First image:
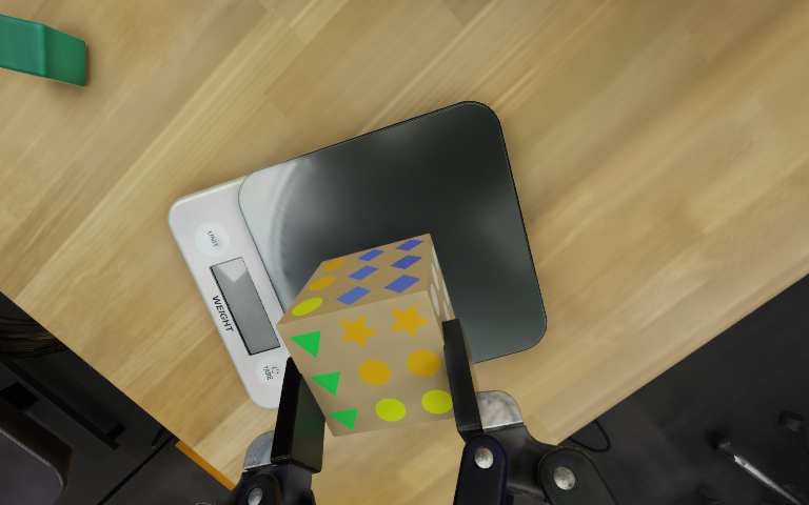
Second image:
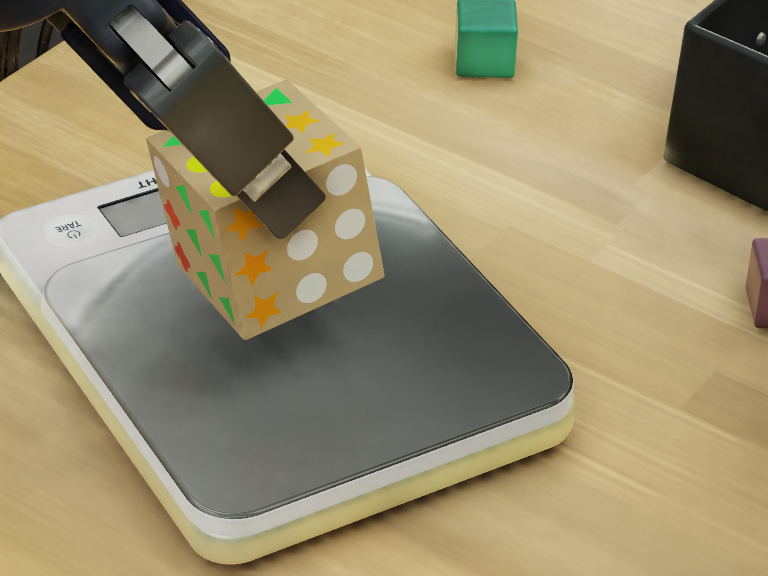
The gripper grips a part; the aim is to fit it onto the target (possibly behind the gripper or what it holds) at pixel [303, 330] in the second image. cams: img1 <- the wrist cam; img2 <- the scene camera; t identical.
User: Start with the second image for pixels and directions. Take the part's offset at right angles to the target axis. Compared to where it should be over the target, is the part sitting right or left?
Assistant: left

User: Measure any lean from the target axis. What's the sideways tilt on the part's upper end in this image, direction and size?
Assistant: Left, 9.9°

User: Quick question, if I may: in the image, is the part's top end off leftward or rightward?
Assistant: It is off 9.9° leftward.

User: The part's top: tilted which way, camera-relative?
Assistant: Away from the camera.

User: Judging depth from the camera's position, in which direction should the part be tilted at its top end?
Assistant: Toward the camera's position
